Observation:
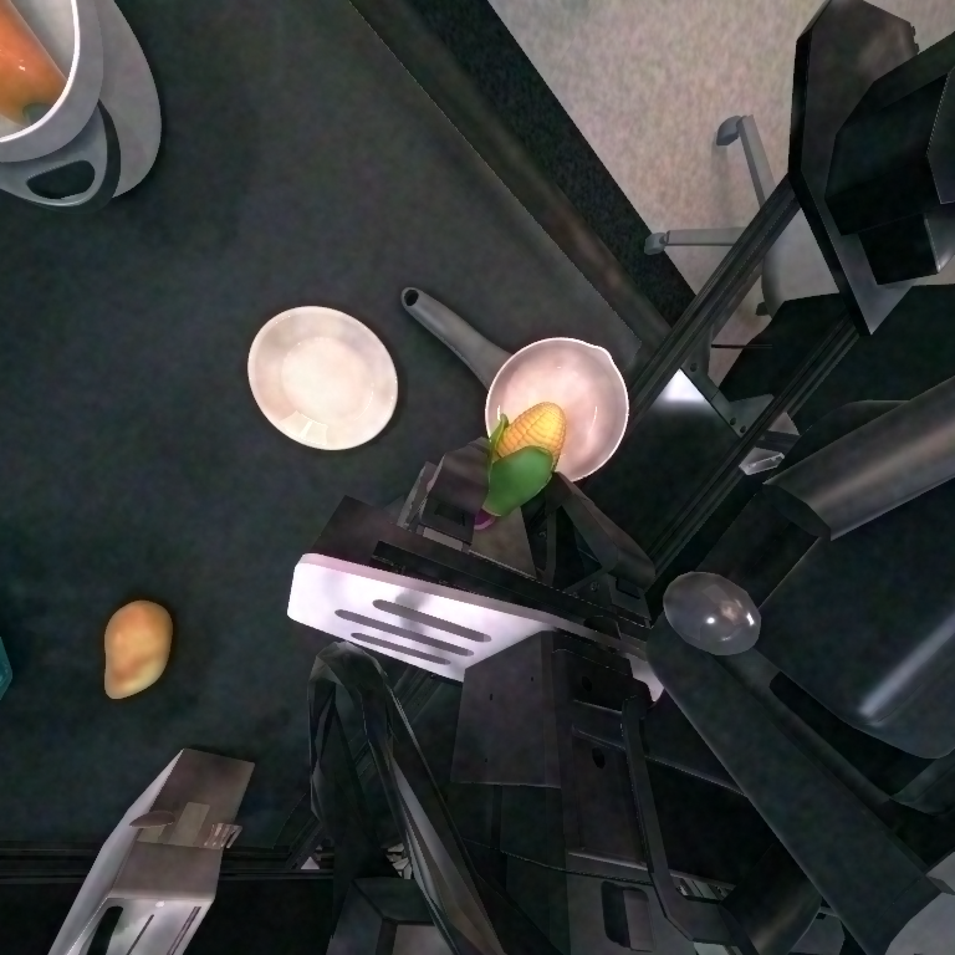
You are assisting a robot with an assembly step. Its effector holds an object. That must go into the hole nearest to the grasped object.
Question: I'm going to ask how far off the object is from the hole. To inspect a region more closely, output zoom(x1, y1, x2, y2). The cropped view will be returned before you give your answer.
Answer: zoom(360, 360, 620, 620)
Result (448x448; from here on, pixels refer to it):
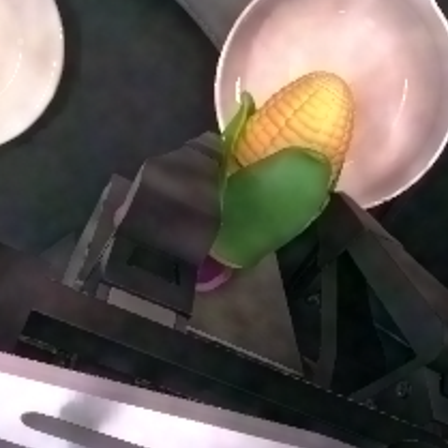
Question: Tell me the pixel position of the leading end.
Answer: [223, 248]
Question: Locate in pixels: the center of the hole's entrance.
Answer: [176, 242]
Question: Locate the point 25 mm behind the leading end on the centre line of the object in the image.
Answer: [256, 200]
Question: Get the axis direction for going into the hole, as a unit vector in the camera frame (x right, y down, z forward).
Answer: [-0.48, 0.78, 0.41]
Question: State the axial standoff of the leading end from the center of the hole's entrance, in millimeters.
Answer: 9.0
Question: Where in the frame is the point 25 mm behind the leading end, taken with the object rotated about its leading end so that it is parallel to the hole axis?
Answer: [256, 199]
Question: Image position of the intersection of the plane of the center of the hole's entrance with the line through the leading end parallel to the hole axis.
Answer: [212, 264]
